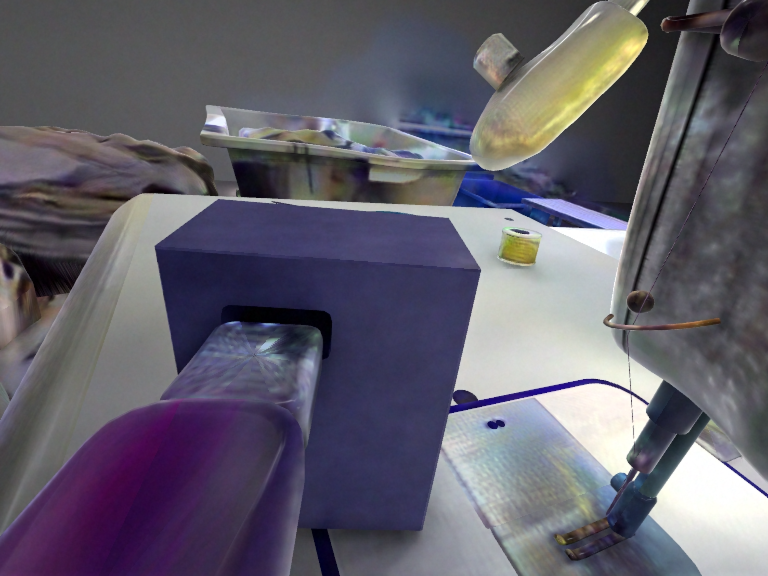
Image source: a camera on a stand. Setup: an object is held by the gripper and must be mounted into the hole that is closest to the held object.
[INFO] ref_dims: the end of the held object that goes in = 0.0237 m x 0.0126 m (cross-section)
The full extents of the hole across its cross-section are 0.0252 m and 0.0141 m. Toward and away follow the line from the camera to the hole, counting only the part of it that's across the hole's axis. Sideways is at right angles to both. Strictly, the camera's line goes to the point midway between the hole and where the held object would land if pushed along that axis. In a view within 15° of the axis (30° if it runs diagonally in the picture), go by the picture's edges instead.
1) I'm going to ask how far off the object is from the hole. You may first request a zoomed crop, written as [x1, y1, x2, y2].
[0, 176, 400, 576]
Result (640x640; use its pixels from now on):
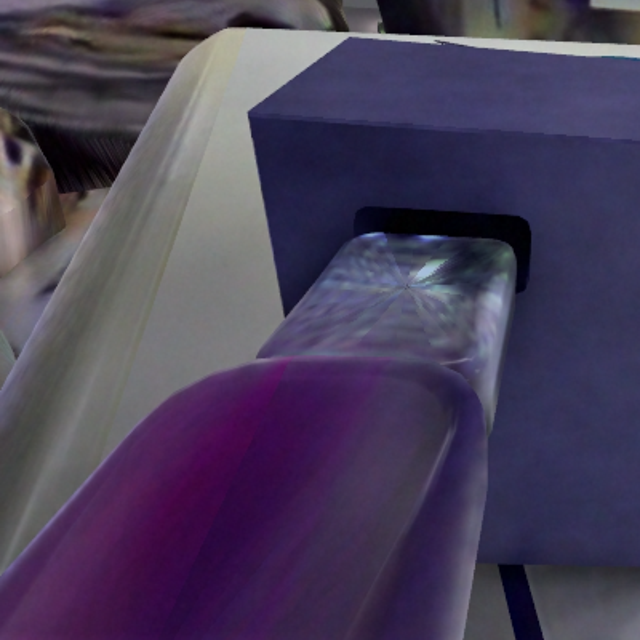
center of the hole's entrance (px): (443, 252)
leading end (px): (436, 267)
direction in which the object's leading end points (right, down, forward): [-0.05, -0.33, 0.94]
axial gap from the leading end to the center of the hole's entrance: 1.5 mm
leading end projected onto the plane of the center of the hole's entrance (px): (439, 261)

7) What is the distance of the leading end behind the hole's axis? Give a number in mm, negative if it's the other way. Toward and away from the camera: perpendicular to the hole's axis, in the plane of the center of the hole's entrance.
1.8

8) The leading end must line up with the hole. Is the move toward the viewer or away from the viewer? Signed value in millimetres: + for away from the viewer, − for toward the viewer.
-1.8

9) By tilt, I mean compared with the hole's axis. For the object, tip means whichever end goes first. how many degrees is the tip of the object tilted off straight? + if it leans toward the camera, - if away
-7°

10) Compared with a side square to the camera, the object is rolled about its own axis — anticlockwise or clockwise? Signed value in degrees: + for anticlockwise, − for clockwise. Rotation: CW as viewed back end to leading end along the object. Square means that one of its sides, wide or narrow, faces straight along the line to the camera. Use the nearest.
22
